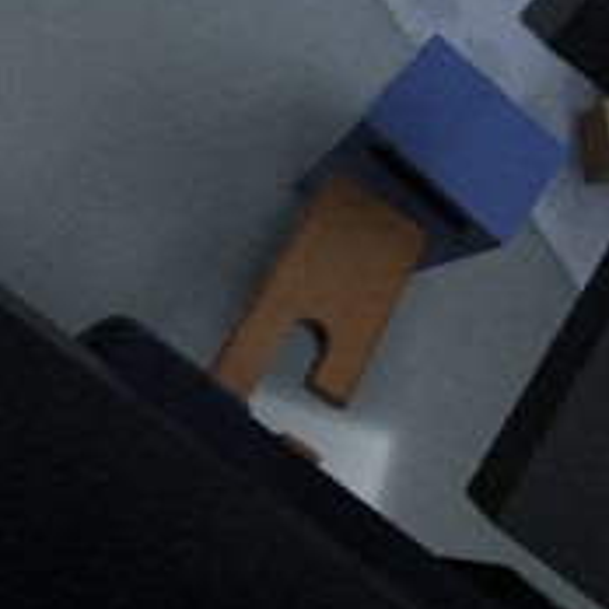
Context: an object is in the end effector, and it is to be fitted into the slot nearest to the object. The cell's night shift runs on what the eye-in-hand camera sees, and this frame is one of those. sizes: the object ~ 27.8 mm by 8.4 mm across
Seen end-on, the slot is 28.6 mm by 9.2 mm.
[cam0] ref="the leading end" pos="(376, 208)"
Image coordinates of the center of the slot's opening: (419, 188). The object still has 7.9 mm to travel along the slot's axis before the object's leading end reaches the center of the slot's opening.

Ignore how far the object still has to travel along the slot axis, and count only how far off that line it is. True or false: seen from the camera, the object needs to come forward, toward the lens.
True
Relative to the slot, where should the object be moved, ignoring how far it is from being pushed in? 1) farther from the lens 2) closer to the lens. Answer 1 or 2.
2
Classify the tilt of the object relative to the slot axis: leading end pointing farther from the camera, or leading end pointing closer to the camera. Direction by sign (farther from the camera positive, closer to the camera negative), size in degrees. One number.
+9
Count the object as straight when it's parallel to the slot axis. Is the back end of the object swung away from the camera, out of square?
No
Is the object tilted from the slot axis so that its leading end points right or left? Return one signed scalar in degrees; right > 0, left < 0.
-9
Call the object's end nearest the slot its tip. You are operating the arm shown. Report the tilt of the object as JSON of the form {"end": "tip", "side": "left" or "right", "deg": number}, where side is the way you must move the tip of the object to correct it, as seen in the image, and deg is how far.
{"end": "tip", "side": "right", "deg": 9}
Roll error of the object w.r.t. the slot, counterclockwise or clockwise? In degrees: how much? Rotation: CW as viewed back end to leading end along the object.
0°
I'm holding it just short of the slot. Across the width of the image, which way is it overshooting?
To the left.
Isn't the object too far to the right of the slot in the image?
No
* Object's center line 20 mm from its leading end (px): (336, 281)
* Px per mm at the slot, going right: 4.4
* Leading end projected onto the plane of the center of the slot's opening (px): (396, 183)
